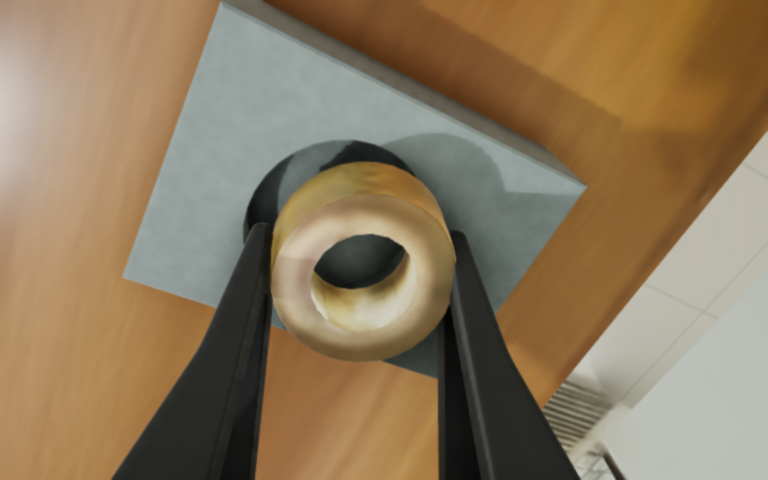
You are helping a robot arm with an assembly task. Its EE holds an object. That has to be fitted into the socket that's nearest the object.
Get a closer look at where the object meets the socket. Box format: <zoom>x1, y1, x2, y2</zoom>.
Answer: <zoom>130, 30, 510, 410</zoom>
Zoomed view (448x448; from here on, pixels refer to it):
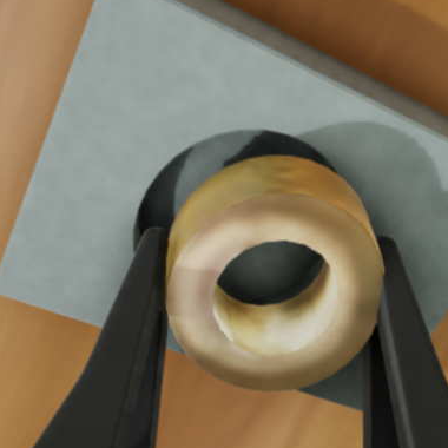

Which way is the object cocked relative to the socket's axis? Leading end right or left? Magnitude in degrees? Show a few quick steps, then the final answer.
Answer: Leading end at (267, 255)
10 mm back along its center line: (267, 279)
If it were straight, that would be at (271, 279)
The difference has a component of 3.7 px left
At about 4.99 px/mm, that's 3.7 / 4.99 = 0.7 mm
Its tail end leans asin(0.7 / 10) = 4° that way, so its leading end points right
Answer: 4° right

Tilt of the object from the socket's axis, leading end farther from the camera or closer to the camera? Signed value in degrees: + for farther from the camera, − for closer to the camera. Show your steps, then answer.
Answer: Leading end at (267, 255)
10 mm back along its center line: (267, 279)
If it were straight, that would be at (271, 279)
The difference has a component of 0.2 px closer to the camera
At about 4.23 px/mm, that's 0.2 / 4.23 = 0.0 mm
Its tail end leans asin(0.0 / 10) = 0° that way
Answer: 0

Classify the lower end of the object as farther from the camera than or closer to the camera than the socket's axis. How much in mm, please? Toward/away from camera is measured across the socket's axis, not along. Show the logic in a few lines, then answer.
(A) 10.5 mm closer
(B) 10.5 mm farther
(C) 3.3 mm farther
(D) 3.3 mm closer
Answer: Leading end at (267, 255), socket at (242, 236)
Gap along the axis ≈ 3.4 mm
Pushed straight in, it lands at (266, 247)
Its miss has a component of 13.2 px farther from the camera
Scale that way ≈ 4.04 px/mm
Offset = 13.2 / 4.04 = 3.3 mm
Answer: C
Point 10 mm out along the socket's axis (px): (244, 260)
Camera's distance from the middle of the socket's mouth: 14.0 cm
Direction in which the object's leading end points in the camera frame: [-0.04, -0.49, 0.87]
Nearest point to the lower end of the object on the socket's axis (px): (242, 244)
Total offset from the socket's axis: 5.9 mm
